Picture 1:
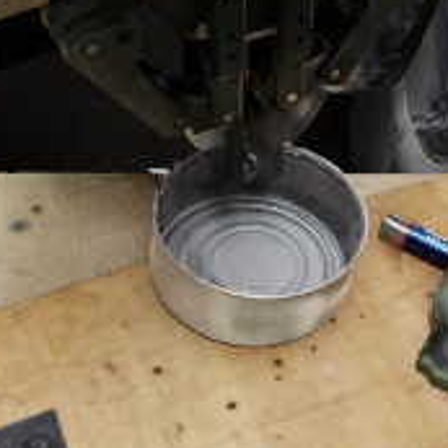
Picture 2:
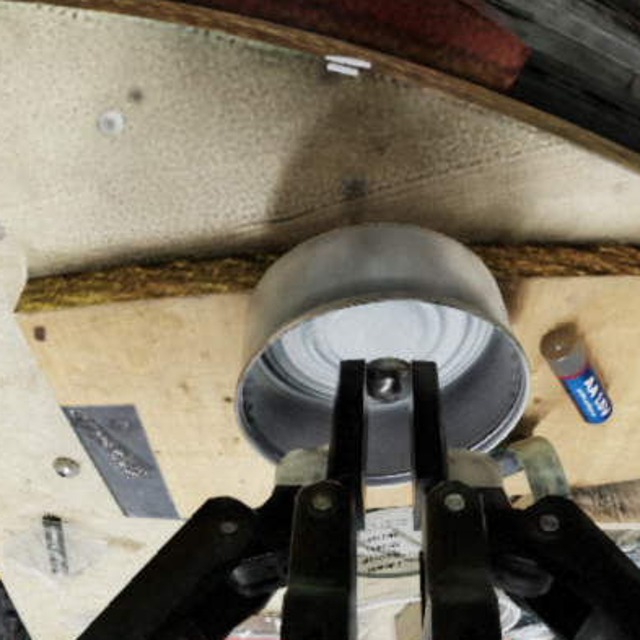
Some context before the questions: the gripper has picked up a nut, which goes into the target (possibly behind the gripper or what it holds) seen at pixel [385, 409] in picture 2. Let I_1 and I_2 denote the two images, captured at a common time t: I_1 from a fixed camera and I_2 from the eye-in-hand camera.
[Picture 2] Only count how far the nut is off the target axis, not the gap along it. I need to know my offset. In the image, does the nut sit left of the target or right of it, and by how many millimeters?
Right of it, 2.2 mm
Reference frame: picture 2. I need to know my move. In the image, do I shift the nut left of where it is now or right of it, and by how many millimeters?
Left of it, 2.2 mm
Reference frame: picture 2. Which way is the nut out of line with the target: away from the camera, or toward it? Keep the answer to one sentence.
It is out of line toward the camera.
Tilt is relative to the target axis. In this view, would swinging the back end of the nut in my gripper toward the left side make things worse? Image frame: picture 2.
Yes
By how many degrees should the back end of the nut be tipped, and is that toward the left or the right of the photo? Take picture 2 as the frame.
6°, toward the right.
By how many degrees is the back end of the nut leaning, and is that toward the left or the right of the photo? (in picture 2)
6°, toward the left.
